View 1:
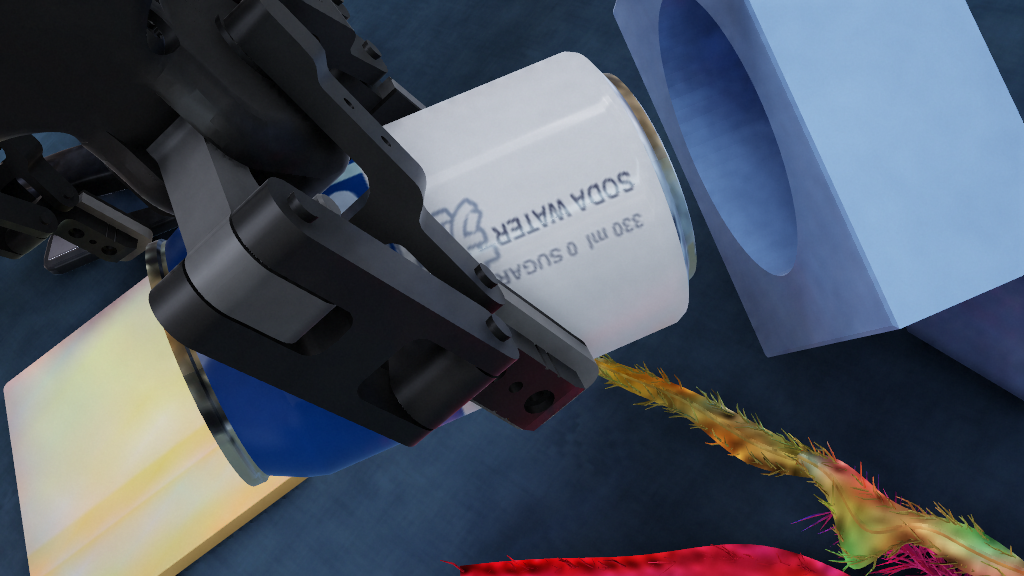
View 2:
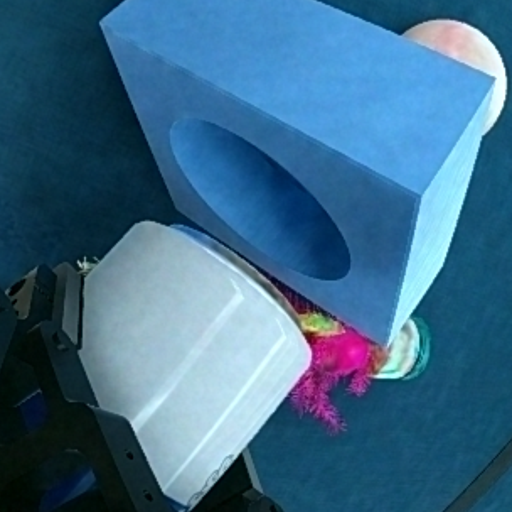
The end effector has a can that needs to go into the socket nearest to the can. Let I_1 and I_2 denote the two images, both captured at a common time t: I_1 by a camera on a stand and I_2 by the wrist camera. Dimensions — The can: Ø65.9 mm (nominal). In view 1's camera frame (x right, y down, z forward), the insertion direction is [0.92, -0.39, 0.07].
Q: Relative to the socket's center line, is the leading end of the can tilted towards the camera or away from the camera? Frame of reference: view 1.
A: away
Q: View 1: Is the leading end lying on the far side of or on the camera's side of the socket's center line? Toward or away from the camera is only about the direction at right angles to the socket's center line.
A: camera's side
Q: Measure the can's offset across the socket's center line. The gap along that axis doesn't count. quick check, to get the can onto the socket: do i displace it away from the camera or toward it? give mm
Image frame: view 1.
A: away from the camera, 10.3 mm
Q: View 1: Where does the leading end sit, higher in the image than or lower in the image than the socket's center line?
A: lower
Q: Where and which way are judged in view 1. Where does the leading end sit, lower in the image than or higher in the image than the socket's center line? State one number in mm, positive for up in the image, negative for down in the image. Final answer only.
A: -1.8
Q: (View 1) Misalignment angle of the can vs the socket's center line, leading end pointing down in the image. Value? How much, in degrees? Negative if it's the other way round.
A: 0
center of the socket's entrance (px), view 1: (723, 136)
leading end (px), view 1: (648, 176)
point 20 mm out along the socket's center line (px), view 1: (646, 168)
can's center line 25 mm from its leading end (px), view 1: (547, 218)
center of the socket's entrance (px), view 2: (255, 204)
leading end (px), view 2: (235, 279)
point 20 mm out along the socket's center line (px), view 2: (213, 251)
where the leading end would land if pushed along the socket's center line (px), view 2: (281, 225)
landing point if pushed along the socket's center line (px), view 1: (737, 138)
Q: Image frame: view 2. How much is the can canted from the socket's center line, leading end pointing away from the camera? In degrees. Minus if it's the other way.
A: 0
